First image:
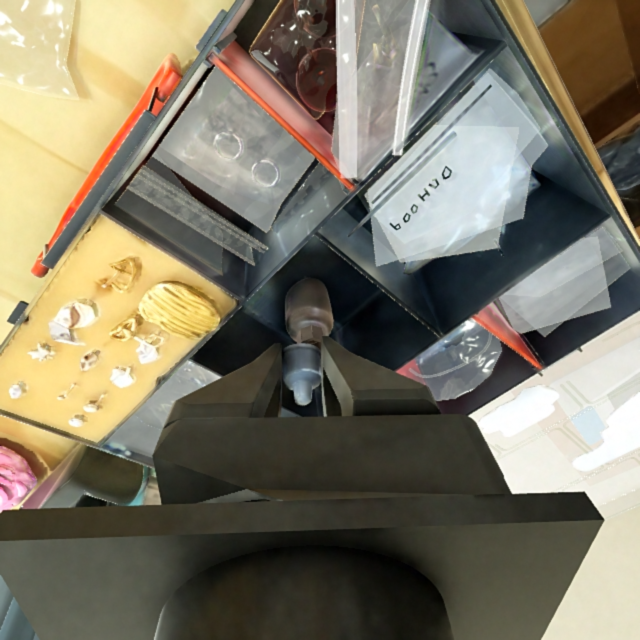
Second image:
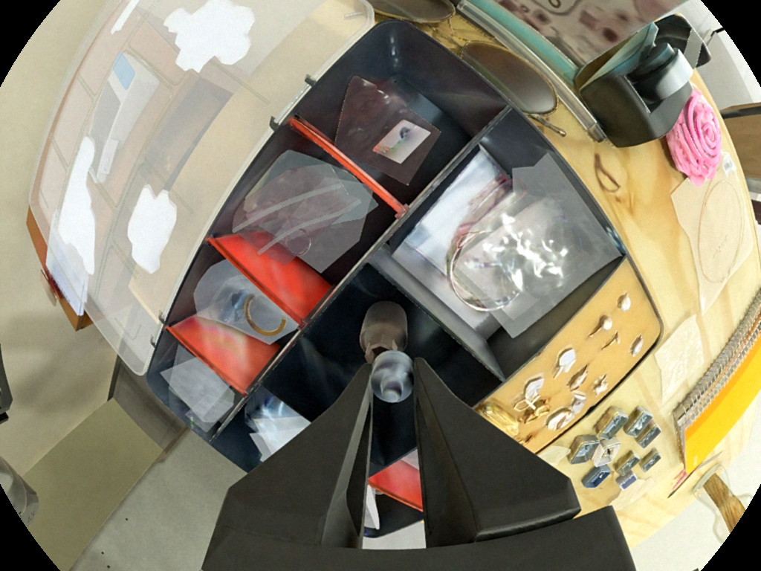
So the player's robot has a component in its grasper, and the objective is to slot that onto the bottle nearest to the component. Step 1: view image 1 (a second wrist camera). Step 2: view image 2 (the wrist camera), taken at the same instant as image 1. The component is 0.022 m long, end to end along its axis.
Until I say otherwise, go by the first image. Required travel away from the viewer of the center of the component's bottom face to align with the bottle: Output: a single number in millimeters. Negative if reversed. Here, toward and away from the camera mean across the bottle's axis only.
3
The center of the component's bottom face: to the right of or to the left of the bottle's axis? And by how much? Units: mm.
5 mm left
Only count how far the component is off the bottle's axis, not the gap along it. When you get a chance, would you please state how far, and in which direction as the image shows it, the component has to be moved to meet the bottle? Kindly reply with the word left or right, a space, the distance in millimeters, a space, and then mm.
right 5 mm
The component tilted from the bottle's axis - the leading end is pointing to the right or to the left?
Right
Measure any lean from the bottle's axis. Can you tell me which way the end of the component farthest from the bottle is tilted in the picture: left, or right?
Left
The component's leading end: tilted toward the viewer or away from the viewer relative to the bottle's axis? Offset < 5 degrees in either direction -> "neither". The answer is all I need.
Toward
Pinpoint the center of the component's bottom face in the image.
(300, 354)
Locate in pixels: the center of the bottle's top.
(312, 349)
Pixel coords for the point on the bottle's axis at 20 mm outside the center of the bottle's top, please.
(317, 384)
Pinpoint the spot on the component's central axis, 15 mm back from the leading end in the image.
(302, 386)
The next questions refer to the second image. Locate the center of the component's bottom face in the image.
(393, 370)
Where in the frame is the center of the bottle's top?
(380, 356)
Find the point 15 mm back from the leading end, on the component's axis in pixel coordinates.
(392, 386)
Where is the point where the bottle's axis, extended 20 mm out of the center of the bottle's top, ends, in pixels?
(375, 385)
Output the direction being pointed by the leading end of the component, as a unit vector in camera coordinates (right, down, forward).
[0.06, -0.09, 0.99]
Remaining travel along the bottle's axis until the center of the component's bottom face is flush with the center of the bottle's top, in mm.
6 mm
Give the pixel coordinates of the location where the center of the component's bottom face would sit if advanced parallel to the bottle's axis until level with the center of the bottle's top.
(394, 362)
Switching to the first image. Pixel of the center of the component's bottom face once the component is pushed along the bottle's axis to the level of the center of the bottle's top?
(299, 345)
